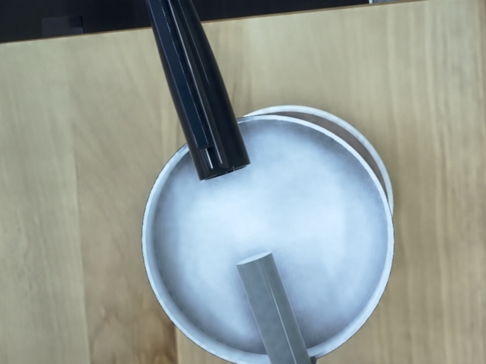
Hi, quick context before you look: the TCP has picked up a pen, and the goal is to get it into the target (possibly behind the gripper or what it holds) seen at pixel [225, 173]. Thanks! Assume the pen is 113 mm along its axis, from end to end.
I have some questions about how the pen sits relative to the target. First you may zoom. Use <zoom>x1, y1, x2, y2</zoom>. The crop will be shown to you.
<zoom>100, 64, 400, 364</zoom>
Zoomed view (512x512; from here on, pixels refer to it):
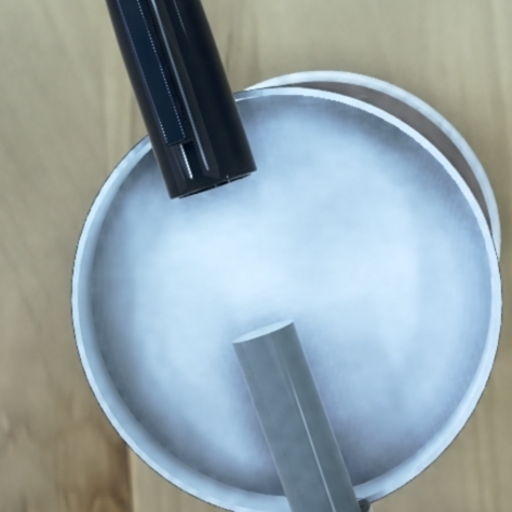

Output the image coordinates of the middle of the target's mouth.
(214, 186)

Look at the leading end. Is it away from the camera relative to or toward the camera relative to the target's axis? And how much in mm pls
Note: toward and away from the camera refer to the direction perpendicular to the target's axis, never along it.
Can't tell exactly from this view: somewhere between 2 mm toward and 14 mm away. A closer look or another angle would help.

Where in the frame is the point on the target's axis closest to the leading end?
(264, 333)

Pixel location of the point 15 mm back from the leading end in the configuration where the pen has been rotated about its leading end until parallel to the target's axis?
(297, 435)

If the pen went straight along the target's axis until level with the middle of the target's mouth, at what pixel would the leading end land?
(214, 187)

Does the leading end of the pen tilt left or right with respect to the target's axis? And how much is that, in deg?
Left, 1°

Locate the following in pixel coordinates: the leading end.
(262, 331)

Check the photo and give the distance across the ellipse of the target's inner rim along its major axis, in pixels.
77 px

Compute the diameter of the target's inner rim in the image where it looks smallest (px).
3 px

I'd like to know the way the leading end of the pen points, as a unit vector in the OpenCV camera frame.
[-0.33, -0.94, 0.03]

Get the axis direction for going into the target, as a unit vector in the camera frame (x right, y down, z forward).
[-0.32, -0.95, 0.01]

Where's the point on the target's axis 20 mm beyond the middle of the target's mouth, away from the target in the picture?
(262, 328)
